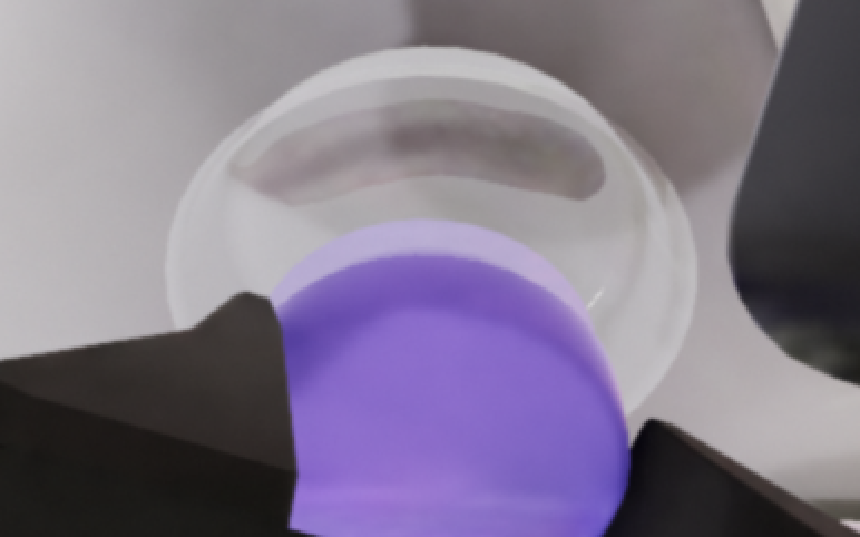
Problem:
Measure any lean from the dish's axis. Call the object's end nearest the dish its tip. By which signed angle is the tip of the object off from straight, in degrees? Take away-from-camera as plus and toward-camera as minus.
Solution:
+7°
